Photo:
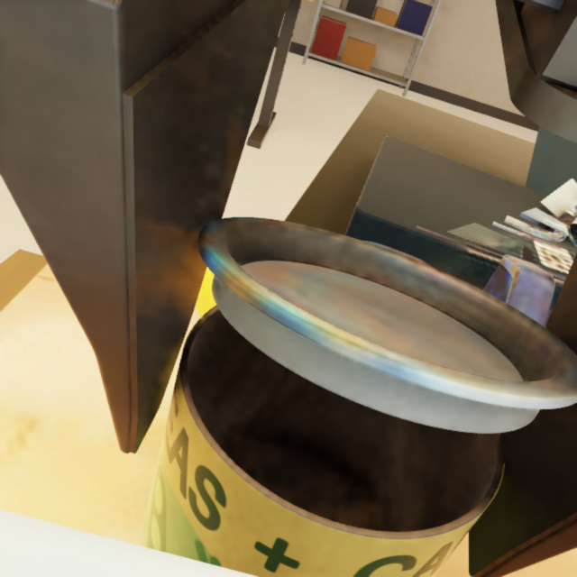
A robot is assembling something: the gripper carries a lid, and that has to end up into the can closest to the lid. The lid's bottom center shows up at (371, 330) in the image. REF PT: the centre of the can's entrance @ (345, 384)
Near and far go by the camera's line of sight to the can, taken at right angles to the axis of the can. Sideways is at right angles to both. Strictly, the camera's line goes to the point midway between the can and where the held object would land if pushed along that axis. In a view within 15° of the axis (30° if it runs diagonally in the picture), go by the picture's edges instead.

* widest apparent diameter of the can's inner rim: 331 px
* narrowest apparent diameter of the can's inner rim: 208 px
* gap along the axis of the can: 15.4 mm
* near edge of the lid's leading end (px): (339, 397)

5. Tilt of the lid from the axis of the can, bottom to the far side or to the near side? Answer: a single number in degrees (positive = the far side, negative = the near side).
-13

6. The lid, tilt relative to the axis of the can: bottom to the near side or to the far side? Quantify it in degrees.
13° to the near side
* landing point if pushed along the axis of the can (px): (343, 392)

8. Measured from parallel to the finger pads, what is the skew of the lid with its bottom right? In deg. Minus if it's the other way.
1
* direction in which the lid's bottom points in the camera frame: [-0.31, 0.90, 0.30]
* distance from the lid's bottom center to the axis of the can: 2.6 mm
